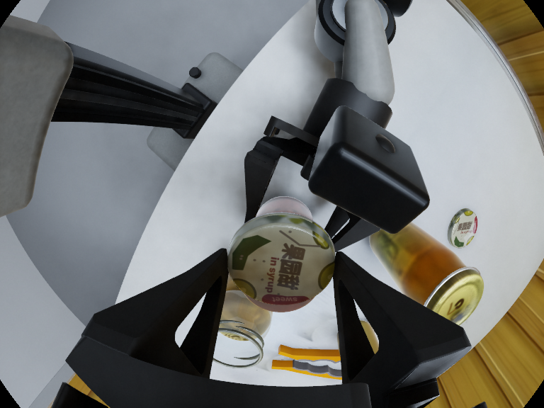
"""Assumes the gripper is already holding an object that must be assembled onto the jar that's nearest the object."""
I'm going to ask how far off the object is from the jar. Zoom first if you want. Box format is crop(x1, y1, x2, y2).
crop(170, 140, 400, 370)
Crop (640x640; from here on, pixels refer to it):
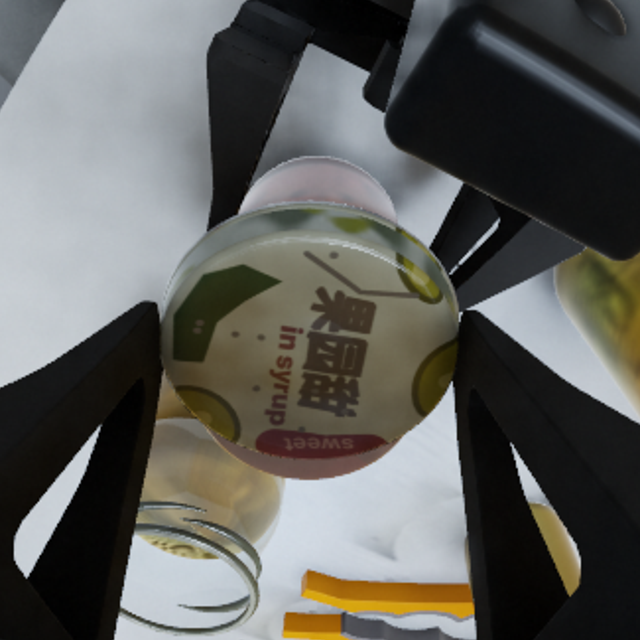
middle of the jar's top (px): x=305, y=403
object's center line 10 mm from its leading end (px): x=307, y=365
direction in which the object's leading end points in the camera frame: [0.06, -0.40, 0.91]
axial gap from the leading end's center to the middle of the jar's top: 8 mm
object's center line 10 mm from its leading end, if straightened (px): x=307, y=359
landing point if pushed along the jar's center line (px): x=310, y=313
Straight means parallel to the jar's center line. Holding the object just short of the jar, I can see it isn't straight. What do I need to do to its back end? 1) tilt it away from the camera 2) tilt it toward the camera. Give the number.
2
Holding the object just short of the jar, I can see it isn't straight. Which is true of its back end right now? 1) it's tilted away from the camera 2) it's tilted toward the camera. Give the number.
1
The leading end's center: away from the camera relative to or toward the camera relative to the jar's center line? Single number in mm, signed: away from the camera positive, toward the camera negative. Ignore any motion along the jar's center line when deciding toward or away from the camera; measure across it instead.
-23
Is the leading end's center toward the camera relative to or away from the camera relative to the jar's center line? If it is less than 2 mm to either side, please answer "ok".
toward
